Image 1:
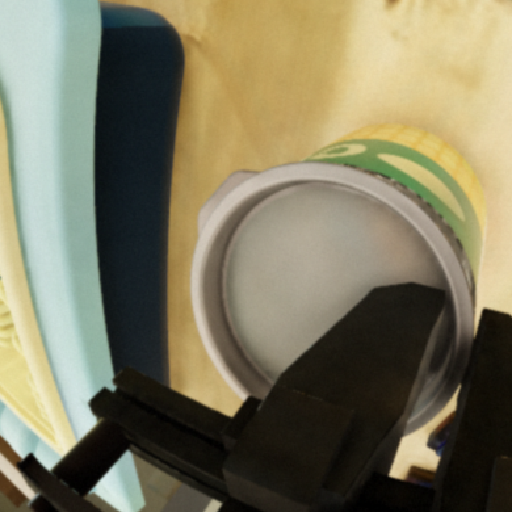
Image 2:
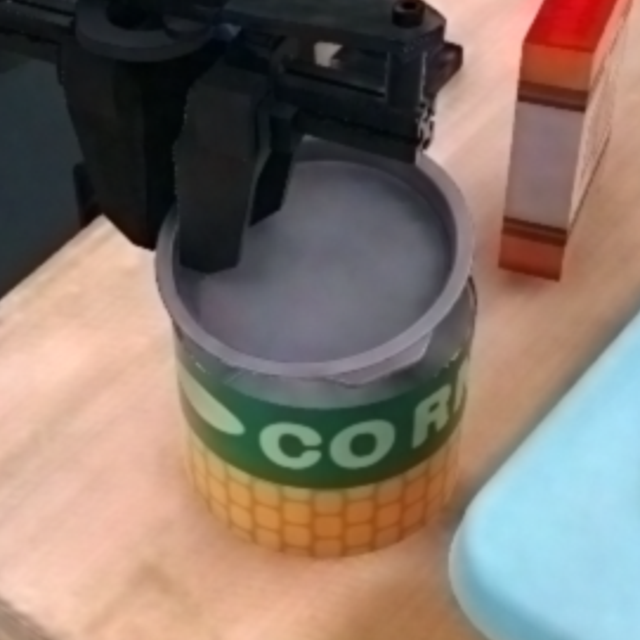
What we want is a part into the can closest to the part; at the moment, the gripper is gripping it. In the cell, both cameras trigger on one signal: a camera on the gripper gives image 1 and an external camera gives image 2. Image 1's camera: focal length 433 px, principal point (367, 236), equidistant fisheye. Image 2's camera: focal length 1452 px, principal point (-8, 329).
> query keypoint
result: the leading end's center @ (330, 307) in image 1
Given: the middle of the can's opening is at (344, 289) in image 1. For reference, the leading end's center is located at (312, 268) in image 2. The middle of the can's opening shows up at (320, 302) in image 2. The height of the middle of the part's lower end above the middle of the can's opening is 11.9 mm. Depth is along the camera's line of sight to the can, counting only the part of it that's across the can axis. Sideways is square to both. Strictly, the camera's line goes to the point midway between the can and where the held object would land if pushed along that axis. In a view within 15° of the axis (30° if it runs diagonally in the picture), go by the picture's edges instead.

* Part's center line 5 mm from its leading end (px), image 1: (321, 316)
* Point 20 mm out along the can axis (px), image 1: (312, 336)
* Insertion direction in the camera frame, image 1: [0.29, -0.41, 0.87]
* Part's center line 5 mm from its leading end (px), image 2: (310, 254)
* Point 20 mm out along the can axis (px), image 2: (320, 234)
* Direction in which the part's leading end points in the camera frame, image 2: [0.24, 0.56, 0.79]
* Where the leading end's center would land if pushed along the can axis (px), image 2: (312, 308)
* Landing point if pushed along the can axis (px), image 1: (347, 281)

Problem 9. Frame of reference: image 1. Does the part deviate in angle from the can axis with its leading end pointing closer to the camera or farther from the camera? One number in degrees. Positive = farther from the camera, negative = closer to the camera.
10

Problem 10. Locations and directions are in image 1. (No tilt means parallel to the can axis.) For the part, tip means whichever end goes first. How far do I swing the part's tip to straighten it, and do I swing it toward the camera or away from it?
10°, toward the camera

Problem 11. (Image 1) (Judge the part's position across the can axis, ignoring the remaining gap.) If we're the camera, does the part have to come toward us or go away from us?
away from us

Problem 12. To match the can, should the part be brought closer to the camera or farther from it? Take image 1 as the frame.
Farther

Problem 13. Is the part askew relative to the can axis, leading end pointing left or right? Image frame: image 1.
Right

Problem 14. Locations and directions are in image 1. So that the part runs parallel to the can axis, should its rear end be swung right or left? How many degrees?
5° right

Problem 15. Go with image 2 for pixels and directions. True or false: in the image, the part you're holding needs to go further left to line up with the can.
False

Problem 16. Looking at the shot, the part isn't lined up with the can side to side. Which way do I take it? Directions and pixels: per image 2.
Right
